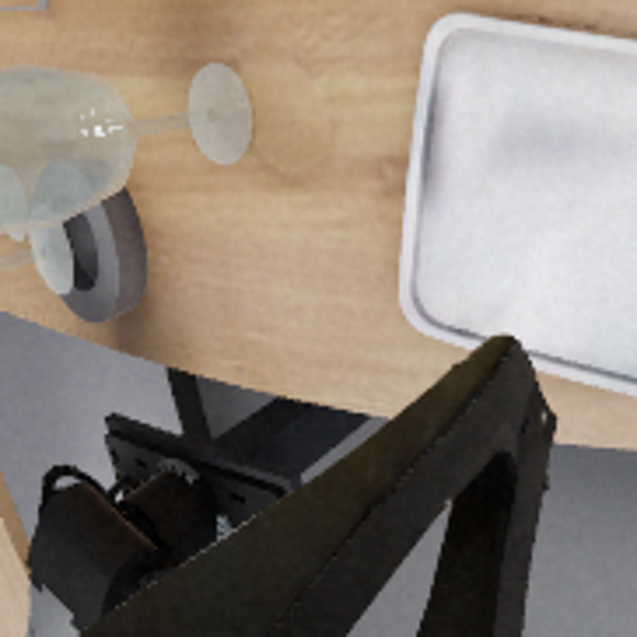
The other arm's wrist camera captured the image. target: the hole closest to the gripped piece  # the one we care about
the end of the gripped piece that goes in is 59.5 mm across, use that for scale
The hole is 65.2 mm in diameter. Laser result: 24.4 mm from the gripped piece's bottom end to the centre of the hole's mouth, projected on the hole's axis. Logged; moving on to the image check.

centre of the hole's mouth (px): (72, 243)
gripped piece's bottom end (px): (50, 249)
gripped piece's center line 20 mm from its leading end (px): (28, 256)
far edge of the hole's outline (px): (52, 249)
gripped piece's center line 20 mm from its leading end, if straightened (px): (28, 256)
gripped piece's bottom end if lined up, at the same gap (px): (46, 251)
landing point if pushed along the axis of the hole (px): (76, 242)
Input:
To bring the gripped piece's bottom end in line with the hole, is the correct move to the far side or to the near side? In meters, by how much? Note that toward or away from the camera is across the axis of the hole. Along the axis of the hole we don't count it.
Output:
Unclear from this view: somewhere between 0.0020 m to the far side and 0.0240 m to the far side. I'd look again from closer, or from another side.
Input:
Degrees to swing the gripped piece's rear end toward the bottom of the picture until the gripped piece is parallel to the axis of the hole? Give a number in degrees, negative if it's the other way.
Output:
0
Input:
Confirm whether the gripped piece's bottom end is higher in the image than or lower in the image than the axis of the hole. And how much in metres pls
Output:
Can't tell exactly from this view: somewhere between 0.0020 m higher and 0.0080 m lower. A closer look or another angle would help.
